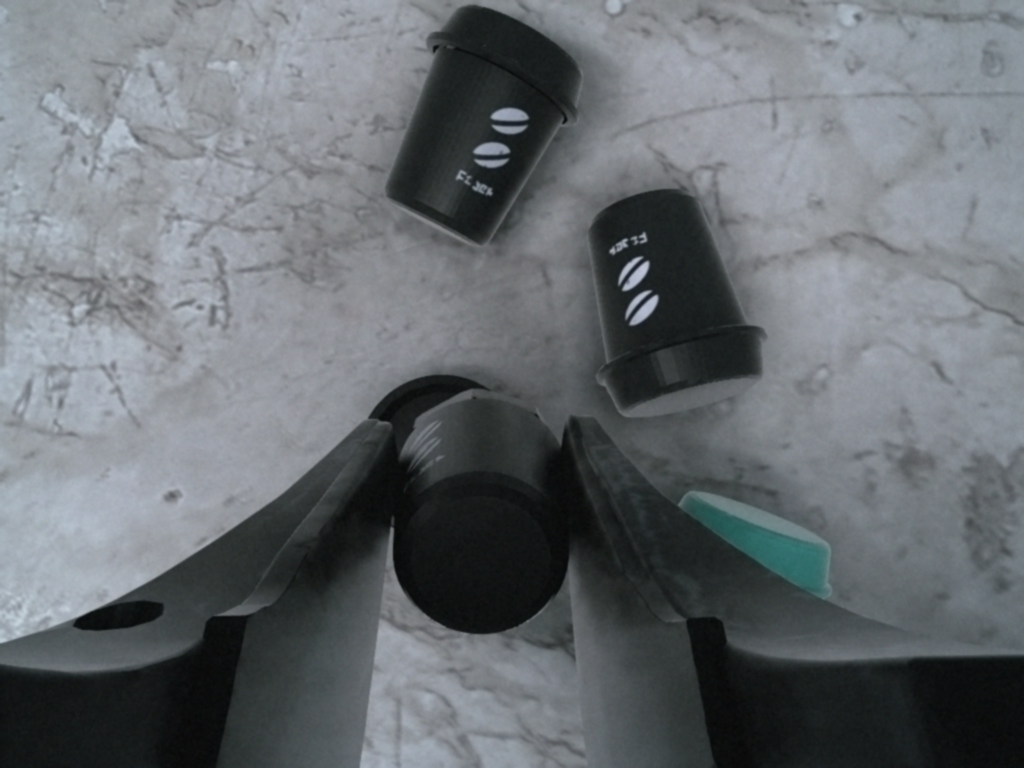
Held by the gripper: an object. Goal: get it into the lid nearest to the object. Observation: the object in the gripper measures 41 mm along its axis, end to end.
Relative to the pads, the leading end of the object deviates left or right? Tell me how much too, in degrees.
Left, 1 degree
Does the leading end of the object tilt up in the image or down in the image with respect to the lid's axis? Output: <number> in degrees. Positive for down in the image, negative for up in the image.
-18
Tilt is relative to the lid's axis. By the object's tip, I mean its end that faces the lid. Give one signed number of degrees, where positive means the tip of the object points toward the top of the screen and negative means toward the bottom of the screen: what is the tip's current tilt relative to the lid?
18
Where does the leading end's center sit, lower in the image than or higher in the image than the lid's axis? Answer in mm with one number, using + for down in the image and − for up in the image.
1.1
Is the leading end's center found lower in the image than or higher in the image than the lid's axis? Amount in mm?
Lower, 1.1 mm
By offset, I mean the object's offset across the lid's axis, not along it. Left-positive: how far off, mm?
-8.8 mm
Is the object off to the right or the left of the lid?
It's off to the right.
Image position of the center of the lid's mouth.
(441, 458)
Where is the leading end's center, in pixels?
(482, 465)
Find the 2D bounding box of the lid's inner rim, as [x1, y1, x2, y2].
[366, 384, 516, 533]
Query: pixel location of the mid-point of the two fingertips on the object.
(480, 408)
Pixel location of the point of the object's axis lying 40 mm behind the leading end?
(481, 558)
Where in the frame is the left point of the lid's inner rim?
(366, 458)
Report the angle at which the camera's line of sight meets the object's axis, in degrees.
19 degrees
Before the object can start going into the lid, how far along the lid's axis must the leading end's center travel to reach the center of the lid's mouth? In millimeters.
Can't tell exactly when looking along the axis: probably 14 to 34 mm. A side view would settle it.
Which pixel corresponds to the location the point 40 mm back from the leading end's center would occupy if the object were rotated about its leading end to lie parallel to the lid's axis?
(483, 471)
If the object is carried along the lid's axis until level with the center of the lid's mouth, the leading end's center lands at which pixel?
(482, 463)
